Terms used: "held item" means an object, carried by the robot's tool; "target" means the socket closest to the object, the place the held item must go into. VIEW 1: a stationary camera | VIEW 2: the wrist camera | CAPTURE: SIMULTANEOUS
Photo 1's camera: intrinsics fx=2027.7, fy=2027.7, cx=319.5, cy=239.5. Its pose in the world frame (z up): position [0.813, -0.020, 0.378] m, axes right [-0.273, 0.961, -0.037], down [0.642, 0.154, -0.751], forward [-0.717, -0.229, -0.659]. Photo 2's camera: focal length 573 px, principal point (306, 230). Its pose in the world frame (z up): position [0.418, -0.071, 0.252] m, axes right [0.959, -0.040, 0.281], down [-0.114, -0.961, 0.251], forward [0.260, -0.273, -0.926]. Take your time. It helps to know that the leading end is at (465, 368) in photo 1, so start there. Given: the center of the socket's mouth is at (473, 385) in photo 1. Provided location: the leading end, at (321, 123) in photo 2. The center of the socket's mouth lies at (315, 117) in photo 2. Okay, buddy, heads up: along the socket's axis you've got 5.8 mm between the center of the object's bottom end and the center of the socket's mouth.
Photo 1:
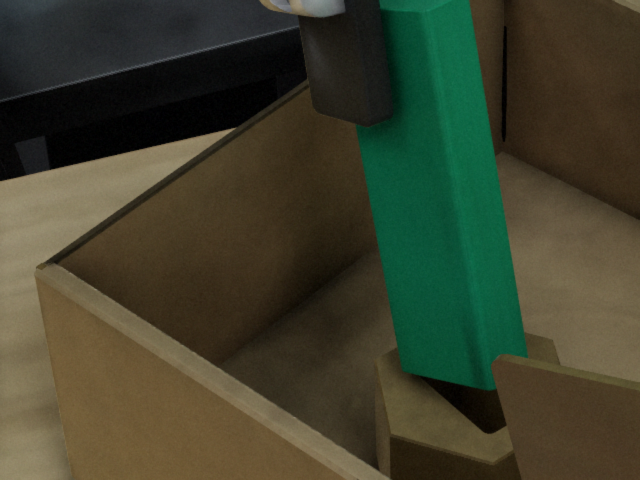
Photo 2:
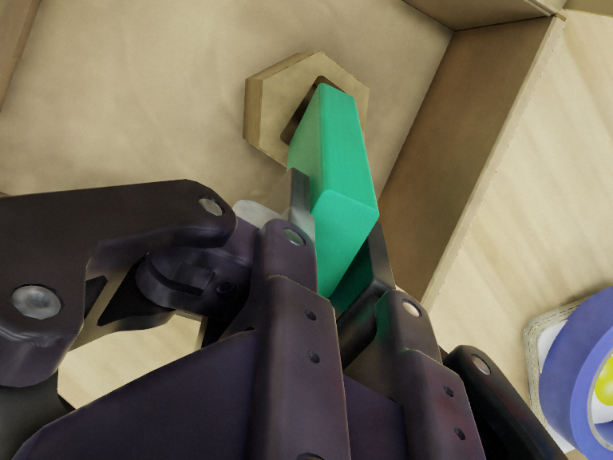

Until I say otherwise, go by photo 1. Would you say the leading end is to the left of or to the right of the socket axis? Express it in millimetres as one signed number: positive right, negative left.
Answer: -1.9
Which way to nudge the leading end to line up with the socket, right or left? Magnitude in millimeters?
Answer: right, 1.9 mm
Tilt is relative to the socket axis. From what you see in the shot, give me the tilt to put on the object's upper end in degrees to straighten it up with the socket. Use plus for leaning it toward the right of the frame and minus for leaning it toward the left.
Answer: 10°
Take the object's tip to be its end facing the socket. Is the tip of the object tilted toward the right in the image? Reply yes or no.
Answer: yes
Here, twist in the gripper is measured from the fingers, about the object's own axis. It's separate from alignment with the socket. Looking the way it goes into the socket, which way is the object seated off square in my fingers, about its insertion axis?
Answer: Counterclockwise
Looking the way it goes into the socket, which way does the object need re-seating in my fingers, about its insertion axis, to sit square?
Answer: Clockwise
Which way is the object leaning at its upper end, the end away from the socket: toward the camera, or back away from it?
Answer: Back away from it
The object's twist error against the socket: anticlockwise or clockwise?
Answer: The twist error is anticlockwise.
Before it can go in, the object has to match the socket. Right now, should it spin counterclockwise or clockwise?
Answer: clockwise
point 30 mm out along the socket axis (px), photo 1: (474, 291)
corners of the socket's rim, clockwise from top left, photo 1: (407, 366), (458, 336), (540, 405), (488, 436)
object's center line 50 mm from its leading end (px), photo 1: (429, 168)
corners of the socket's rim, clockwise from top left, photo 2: (319, 73), (351, 97), (310, 160), (277, 138)
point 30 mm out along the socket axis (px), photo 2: (341, 123)
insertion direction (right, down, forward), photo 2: [-0.28, -0.25, 0.93]
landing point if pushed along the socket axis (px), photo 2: (316, 122)
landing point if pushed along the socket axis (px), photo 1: (464, 386)
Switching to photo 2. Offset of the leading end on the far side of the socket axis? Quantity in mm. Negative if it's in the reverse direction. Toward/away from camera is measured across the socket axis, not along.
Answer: +1.2
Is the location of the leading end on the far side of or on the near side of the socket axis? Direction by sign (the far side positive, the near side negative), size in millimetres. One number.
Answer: +1.2
